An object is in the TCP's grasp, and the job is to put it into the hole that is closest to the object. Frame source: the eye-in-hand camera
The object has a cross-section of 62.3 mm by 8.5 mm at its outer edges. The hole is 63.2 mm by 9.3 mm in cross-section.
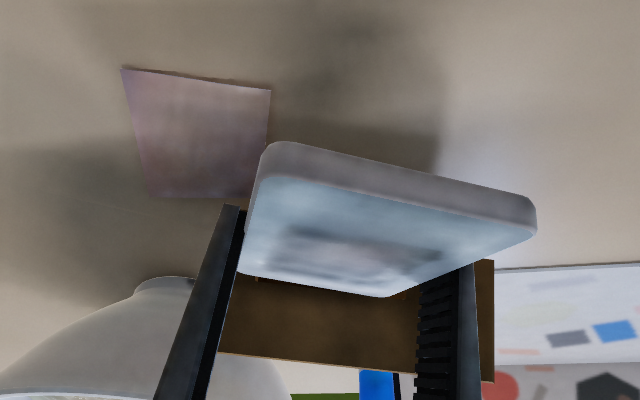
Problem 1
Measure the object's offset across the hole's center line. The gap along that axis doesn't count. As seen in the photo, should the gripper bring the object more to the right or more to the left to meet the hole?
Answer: It should bring it more to the right.

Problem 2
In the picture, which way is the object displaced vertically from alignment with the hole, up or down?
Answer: Up

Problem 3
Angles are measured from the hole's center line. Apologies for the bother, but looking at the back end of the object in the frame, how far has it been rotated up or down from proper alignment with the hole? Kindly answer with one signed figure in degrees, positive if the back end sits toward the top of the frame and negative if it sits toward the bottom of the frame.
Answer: +6.6°

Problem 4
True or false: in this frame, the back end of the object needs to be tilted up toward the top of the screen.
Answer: False

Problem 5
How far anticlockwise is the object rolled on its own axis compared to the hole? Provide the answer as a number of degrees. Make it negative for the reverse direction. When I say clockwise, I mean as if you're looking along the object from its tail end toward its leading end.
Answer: -1.8

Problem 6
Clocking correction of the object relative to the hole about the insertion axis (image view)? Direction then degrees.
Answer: CCW 1.8 deg

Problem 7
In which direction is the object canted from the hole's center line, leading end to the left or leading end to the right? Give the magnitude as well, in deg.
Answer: 7.3 degrees left
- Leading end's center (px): (312, 276)
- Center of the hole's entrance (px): (332, 279)
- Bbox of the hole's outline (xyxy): [254, 258, 407, 299]
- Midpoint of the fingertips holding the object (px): (347, 225)
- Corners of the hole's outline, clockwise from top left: (257, 258), (407, 277), (405, 299), (254, 281)
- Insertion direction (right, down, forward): [-0.11, 0.26, 0.96]
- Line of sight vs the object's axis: 17.2 degrees
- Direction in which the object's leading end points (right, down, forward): [-0.24, 0.36, 0.90]

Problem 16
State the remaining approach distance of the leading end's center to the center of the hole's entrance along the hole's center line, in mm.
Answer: Hard to tell from nearly end-on: roughly 1 to 20 mm. A look from the side would help.
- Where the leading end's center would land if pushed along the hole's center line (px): (311, 277)
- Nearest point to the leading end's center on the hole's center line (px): (334, 278)
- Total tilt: 9.9 degrees
